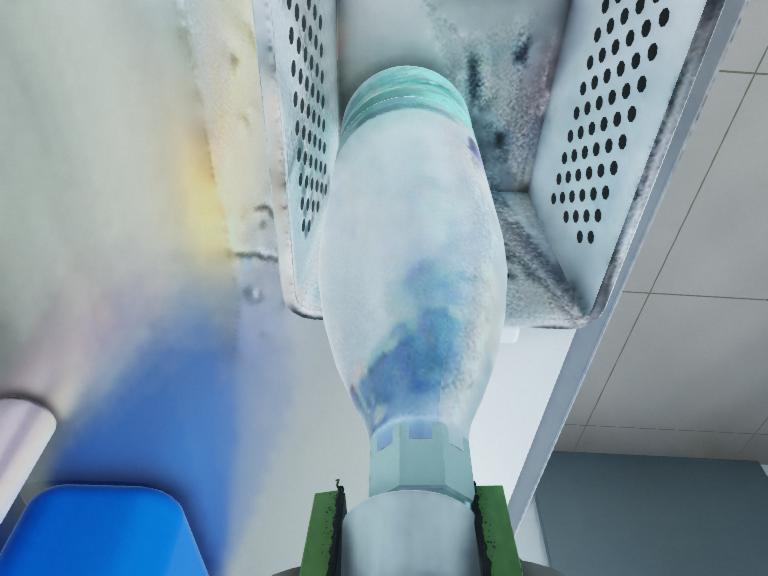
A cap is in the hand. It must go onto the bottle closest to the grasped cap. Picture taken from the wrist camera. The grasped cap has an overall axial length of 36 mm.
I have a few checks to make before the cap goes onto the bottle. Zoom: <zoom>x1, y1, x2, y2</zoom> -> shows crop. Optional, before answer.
<zoom>310, 336, 550, 576</zoom>
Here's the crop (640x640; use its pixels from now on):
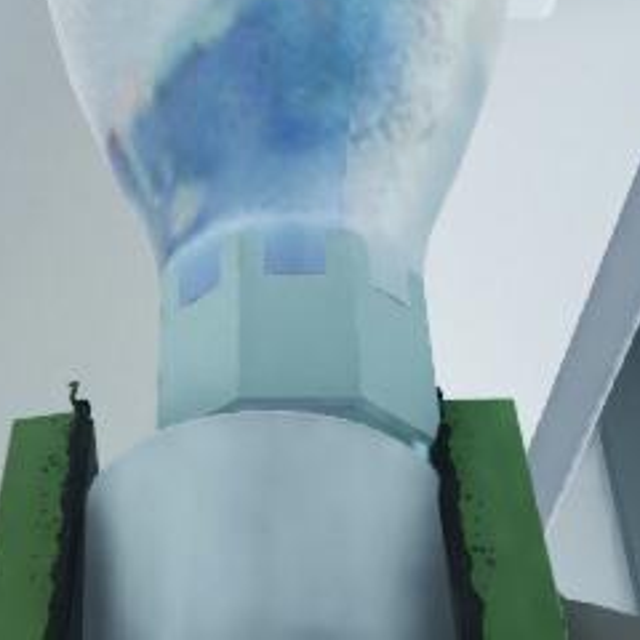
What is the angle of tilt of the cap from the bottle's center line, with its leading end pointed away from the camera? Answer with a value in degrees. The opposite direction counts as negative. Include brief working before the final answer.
If it were straight, the cap would be seen about 62° from end-on
It's seen about 63° from end-on
Its back end leans 63 - 62 = 1° further from the camera, so its leading end points nearer to the camera
Final answer: -1
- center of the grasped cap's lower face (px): (266, 500)
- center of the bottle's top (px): (297, 473)
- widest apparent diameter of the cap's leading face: 360 px
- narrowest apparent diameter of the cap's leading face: 180 px
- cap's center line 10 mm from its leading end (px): (269, 607)
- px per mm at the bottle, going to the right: 10.3
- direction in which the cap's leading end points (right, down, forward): [0.01, -0.63, 0.77]
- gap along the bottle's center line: 2.7 mm
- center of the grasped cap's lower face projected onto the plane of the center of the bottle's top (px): (265, 473)
